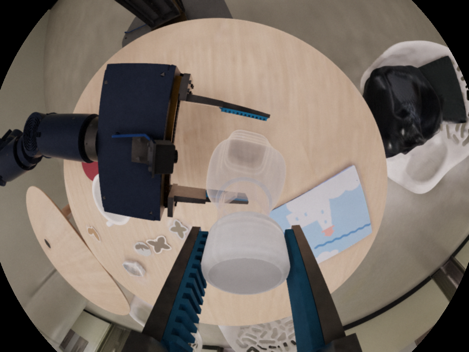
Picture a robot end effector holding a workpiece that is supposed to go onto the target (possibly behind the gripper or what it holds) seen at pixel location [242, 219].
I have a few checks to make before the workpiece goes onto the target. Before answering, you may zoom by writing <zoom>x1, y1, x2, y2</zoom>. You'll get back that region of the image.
<zoom>160, 190, 300, 330</zoom>
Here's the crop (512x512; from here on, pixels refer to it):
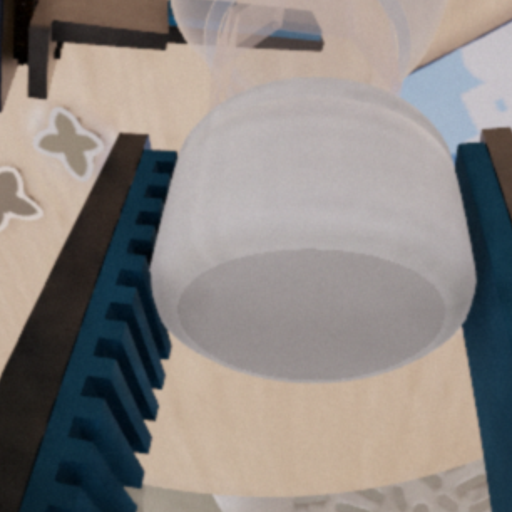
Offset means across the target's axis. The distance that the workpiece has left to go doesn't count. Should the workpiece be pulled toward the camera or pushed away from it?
pulled
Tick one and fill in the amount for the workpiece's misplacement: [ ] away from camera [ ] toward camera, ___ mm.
Away from camera, 1.5 mm
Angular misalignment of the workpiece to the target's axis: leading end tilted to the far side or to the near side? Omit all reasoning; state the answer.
Near side
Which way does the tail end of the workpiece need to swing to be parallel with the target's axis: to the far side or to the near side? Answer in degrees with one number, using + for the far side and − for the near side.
-7.3
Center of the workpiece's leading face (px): (314, 171)
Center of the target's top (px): (302, 108)
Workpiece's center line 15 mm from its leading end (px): (312, 271)
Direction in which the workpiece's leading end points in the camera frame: [0.06, -0.43, 0.90]
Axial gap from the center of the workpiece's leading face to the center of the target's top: 11.7 mm
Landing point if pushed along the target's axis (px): (316, 118)
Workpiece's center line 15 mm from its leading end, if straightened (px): (311, 260)
